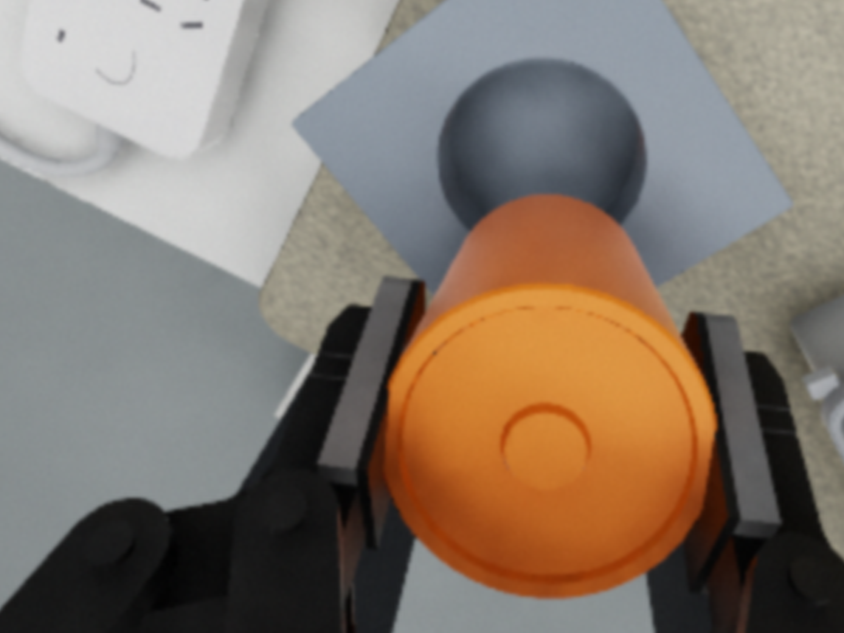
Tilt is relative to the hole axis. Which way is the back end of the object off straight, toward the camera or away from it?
Toward the camera, by 10°.
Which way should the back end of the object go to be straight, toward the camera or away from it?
Away from the camera, by 10°.
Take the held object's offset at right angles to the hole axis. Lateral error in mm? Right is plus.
3 mm
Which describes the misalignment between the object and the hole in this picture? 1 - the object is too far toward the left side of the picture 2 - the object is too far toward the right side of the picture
2
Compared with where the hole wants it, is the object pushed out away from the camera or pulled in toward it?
Pushed out
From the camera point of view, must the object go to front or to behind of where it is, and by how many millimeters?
To front, 30 mm
